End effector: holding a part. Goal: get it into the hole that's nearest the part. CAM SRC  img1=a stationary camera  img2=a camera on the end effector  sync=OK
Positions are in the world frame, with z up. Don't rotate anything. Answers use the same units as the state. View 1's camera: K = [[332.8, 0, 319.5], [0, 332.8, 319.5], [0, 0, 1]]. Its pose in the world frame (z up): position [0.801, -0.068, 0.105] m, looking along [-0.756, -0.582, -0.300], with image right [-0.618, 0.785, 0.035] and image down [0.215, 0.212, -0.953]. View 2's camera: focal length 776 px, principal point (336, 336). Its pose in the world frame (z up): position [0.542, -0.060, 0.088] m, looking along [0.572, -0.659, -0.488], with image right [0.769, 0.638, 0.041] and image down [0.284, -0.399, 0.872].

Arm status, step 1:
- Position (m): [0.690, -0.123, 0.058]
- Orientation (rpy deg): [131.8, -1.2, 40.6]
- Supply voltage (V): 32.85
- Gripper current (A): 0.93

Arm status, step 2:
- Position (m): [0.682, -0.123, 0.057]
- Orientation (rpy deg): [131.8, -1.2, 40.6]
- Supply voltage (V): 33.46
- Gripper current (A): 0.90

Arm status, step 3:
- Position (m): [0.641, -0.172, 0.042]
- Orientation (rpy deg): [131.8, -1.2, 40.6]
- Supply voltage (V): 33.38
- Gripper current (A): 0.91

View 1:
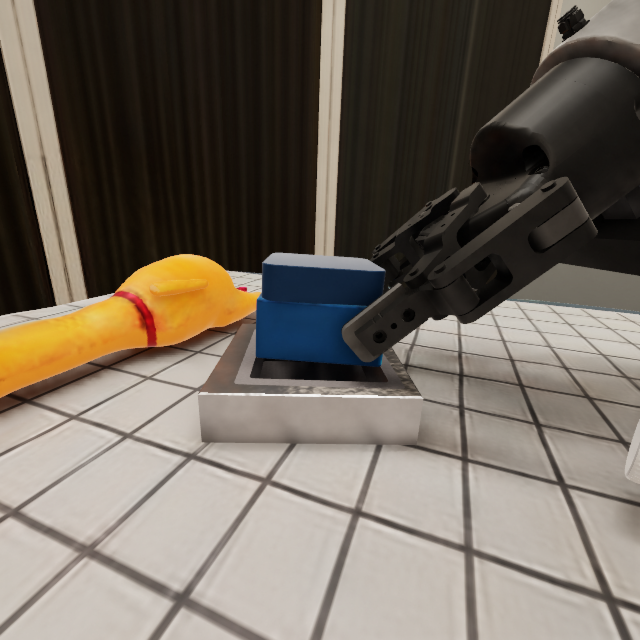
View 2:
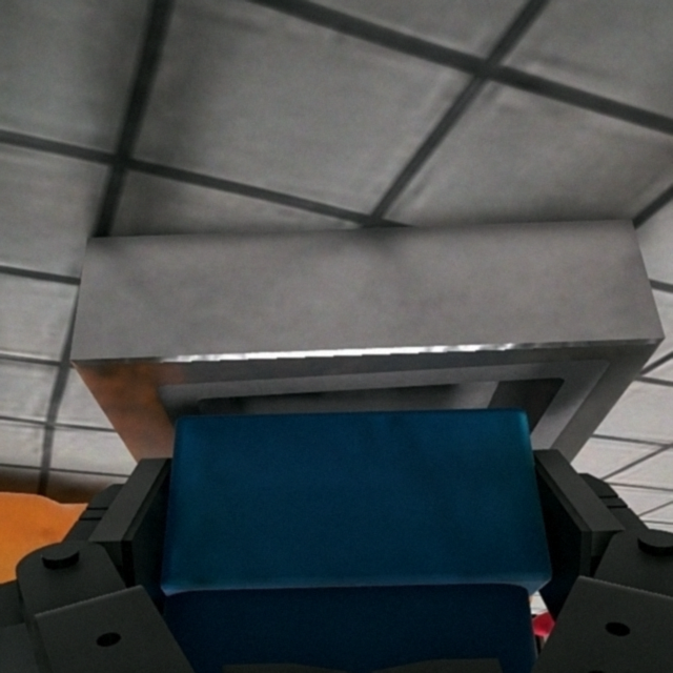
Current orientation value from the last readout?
[131.8, -1.2, 40.6]

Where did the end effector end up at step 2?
[0.682, -0.123, 0.057]
